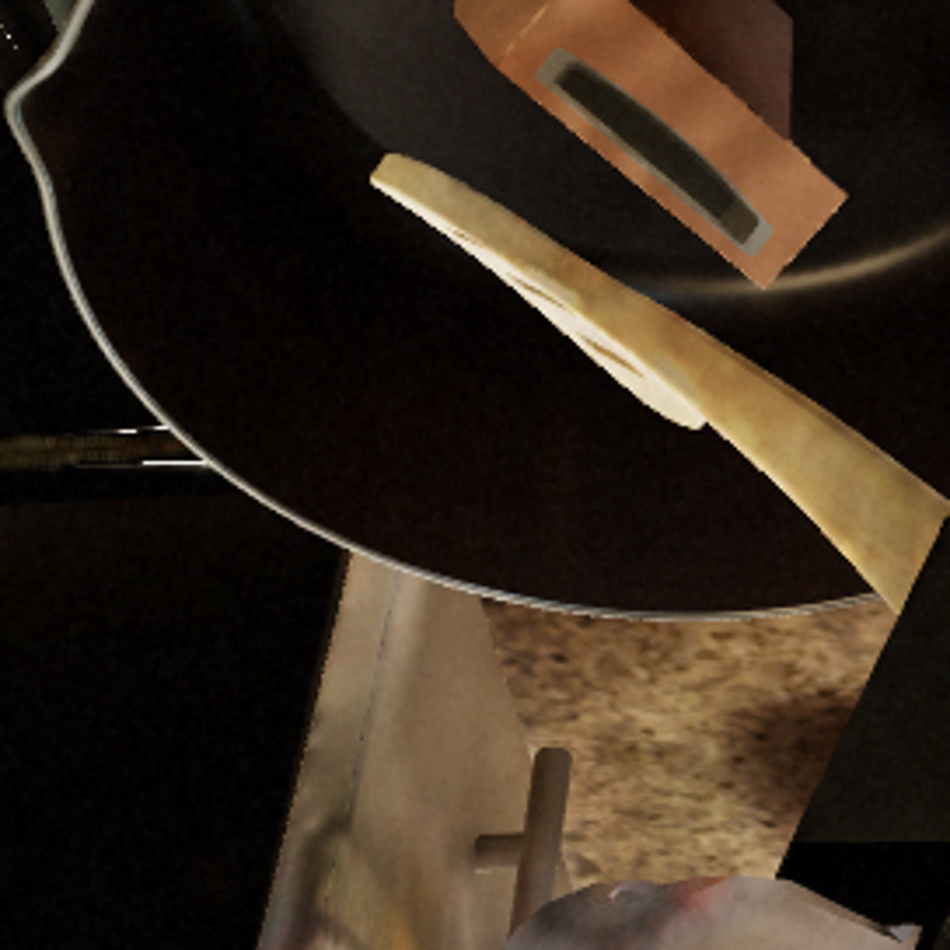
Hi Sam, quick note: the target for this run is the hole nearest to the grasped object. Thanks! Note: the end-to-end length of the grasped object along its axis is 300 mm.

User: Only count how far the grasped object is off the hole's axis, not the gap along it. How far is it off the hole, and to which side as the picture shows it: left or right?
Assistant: 29.9 mm to the left
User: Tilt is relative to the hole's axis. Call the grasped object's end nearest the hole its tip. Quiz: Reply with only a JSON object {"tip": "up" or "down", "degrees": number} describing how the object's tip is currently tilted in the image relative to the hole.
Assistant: {"tip": "down", "degrees": 15}
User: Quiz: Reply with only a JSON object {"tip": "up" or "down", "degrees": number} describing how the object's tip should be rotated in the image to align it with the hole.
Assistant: {"tip": "up", "degrees": 15}
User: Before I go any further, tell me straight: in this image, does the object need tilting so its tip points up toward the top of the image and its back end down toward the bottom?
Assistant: Yes
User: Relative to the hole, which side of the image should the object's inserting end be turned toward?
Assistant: Left
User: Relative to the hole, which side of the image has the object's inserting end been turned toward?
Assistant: Right
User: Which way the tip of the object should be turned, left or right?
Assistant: It should be turned to the left.
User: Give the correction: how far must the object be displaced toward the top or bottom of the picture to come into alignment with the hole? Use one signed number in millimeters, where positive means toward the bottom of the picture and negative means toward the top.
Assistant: -14.0 mm
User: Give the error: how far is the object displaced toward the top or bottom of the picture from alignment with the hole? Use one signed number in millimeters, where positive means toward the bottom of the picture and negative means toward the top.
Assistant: +14.0 mm
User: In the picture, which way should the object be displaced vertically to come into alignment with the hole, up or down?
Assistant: Up
